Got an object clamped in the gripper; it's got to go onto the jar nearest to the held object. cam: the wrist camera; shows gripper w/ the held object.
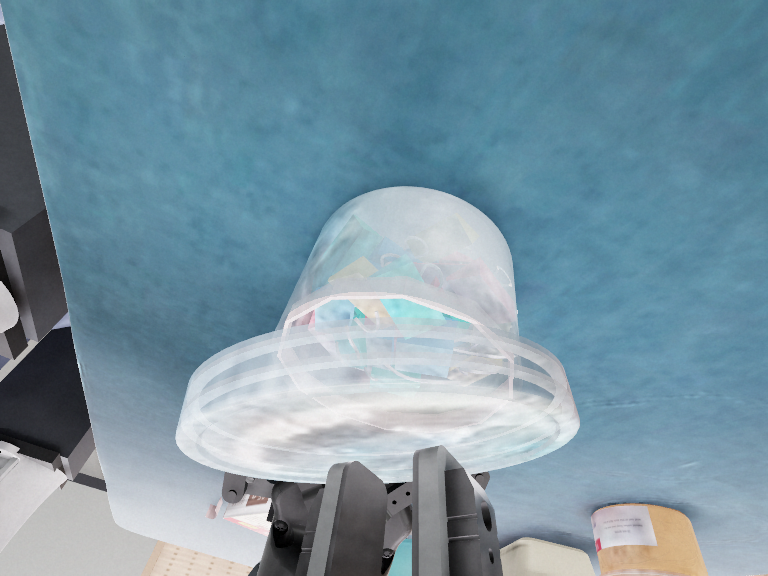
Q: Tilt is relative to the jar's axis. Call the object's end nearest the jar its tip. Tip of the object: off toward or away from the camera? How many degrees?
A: Toward, 9°
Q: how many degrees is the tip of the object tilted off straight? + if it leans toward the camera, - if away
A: +9°
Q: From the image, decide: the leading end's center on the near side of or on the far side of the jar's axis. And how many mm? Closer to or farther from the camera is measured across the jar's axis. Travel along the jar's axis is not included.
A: 29.9 mm to the near side
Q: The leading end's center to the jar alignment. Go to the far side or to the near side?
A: far side
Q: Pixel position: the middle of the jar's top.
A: (392, 376)
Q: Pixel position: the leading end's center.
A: (379, 407)
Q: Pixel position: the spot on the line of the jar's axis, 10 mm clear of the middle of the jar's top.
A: (388, 399)
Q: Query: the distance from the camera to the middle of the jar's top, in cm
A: 16.0 cm
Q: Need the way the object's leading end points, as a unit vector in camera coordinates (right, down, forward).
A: [-0.04, -0.82, 0.57]
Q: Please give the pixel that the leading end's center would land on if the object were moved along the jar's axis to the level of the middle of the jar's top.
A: (394, 328)
